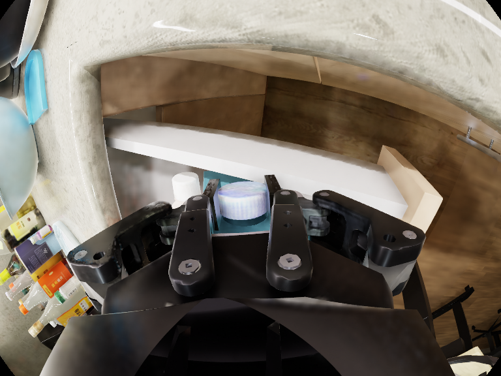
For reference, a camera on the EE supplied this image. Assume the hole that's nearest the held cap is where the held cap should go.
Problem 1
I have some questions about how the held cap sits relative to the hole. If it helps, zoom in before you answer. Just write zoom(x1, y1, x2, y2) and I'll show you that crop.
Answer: zoom(190, 180, 290, 280)
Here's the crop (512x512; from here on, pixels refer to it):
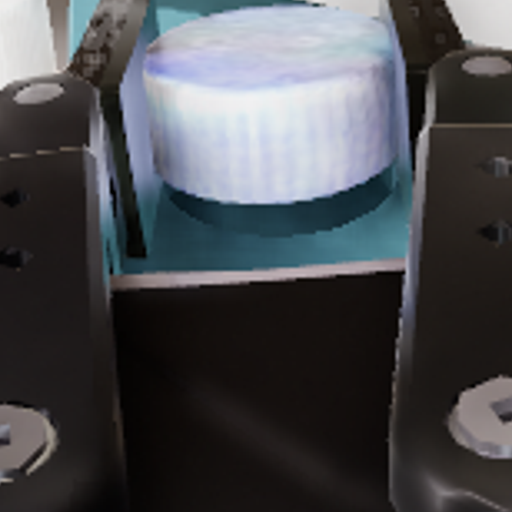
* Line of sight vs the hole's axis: 57 deg
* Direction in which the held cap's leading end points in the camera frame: [0.06, 0.94, 0.33]
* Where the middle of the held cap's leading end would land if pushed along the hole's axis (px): (277, 205)
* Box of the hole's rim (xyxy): [159, 102, 399, 236]

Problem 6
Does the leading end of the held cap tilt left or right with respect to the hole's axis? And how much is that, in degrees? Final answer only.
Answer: 3 deg right

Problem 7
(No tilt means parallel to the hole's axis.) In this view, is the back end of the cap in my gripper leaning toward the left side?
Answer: Yes
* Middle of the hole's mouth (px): (279, 163)
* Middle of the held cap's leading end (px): (276, 145)

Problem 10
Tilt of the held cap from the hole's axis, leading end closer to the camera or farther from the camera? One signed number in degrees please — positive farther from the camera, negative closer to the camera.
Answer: -7

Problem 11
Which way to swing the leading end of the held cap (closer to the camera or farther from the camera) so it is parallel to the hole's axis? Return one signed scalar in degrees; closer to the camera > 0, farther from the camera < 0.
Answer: -7
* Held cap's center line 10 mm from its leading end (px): (270, 73)

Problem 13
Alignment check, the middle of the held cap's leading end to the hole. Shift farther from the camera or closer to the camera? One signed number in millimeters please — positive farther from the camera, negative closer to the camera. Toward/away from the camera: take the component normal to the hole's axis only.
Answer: 10.3

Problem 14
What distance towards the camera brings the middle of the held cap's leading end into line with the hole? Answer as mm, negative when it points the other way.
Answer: -10.3

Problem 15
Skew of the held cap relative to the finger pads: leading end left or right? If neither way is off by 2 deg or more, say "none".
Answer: none
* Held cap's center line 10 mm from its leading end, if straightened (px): (274, 77)
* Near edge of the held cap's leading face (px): (276, 205)
